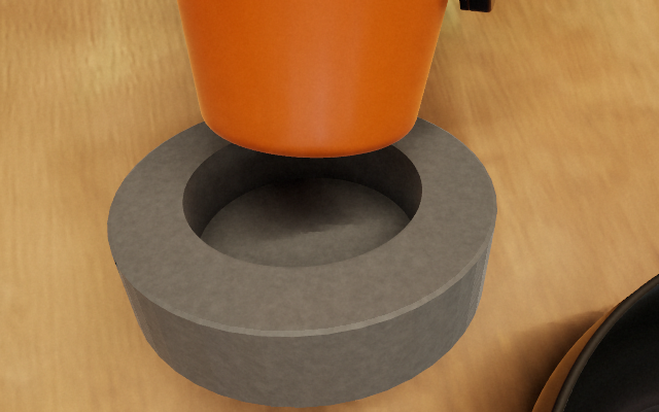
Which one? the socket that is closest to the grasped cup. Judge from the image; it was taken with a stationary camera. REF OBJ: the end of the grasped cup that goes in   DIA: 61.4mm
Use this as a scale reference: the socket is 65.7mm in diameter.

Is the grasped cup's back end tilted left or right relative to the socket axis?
right
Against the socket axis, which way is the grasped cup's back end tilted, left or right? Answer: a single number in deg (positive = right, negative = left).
5
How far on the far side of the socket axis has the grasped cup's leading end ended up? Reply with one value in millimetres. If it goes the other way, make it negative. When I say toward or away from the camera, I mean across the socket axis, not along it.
7
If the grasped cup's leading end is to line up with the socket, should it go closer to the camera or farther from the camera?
closer
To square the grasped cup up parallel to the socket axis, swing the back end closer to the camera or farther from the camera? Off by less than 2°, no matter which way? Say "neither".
closer
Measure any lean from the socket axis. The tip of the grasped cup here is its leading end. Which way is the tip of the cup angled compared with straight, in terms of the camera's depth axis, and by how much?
Toward the camera, 9°
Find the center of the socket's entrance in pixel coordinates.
[302, 184]
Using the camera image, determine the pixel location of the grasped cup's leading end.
[309, 122]
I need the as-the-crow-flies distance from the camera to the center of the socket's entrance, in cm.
15.2 cm
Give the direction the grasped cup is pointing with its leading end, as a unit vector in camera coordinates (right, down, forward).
[-0.04, 0.88, 0.47]
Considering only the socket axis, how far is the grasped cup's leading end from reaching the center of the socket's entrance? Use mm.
15 mm
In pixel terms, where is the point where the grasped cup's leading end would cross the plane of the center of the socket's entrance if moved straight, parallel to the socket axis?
[312, 169]
